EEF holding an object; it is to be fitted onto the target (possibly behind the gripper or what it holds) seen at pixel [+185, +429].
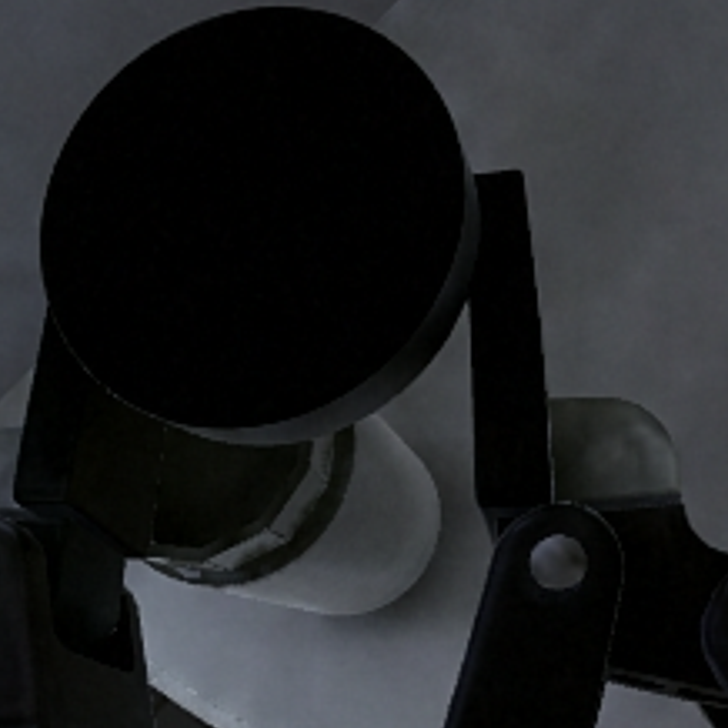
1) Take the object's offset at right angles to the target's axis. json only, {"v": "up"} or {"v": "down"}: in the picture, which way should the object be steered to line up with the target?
{"v": "down"}
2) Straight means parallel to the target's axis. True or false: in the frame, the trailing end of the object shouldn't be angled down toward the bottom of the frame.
True
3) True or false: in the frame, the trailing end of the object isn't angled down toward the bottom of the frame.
False
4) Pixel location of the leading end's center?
(272, 238)
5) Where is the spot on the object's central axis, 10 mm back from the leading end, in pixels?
(240, 203)
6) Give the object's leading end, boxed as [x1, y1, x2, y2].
[88, 56, 480, 445]
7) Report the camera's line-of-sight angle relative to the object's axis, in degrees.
27.9°
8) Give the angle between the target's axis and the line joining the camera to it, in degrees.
27.9°
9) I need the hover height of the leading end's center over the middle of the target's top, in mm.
35 mm
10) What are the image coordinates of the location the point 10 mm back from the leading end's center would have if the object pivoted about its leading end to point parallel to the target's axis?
(240, 196)
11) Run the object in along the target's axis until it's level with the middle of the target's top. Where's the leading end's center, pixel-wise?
(352, 340)
